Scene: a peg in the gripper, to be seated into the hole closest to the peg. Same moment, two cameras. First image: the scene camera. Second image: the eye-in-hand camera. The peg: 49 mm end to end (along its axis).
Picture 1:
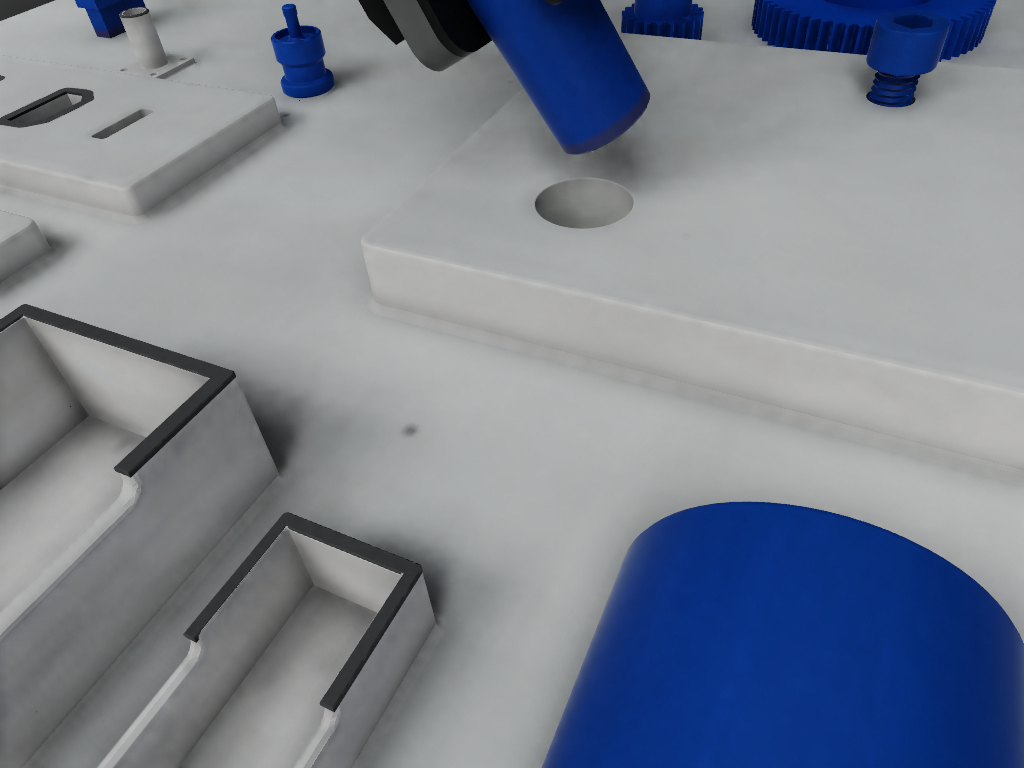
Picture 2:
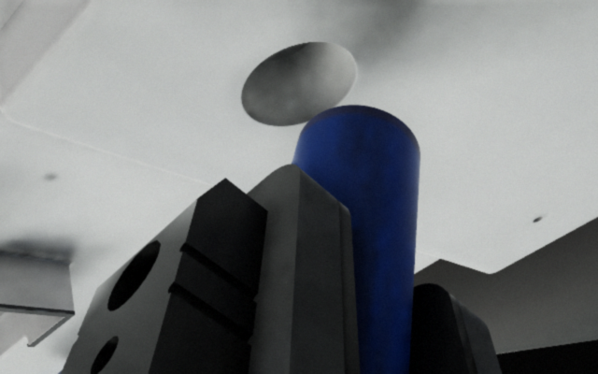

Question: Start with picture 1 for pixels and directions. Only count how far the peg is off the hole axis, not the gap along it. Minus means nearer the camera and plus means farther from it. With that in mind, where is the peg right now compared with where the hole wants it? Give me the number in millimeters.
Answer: +2.0 mm

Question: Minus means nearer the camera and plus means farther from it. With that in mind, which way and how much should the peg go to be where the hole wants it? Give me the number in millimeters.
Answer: -2.0 mm

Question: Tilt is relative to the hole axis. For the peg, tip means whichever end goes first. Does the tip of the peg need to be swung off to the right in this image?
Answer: No.

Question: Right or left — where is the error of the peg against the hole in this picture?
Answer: Right
